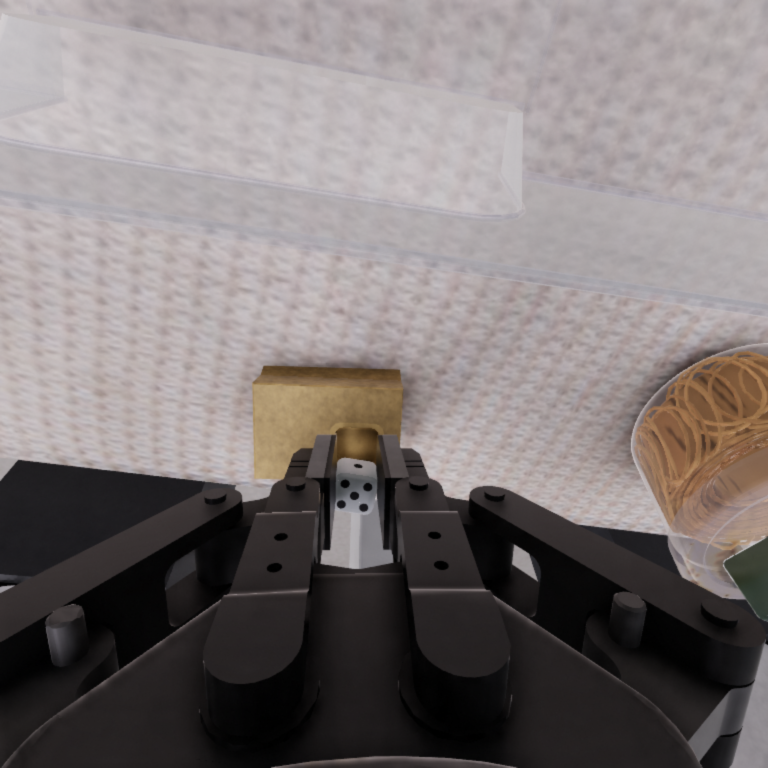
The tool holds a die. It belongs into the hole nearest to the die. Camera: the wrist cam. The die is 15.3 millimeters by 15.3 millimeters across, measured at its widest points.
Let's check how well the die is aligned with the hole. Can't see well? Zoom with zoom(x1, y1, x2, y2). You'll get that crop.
zoom(280, 380, 410, 510)
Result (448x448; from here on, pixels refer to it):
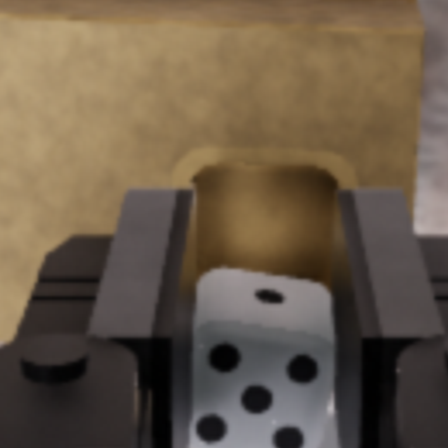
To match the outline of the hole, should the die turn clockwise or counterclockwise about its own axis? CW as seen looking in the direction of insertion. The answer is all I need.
Counterclockwise
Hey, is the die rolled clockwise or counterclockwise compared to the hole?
Clockwise
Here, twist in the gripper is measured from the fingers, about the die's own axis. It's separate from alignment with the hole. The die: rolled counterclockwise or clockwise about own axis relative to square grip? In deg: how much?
Clockwise, 9.7°
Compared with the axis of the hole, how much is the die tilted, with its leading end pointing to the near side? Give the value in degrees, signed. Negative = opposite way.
0.3
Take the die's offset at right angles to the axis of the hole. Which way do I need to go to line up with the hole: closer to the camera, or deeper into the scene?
Closer to the camera.
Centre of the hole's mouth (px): (263, 235)
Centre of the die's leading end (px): (257, 330)
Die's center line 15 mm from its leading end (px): (256, 398)
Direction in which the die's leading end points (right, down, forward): [-0.06, -0.25, 0.97]
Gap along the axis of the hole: 14 mm
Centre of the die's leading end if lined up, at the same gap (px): (260, 283)
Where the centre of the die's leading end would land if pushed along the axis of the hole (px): (261, 279)
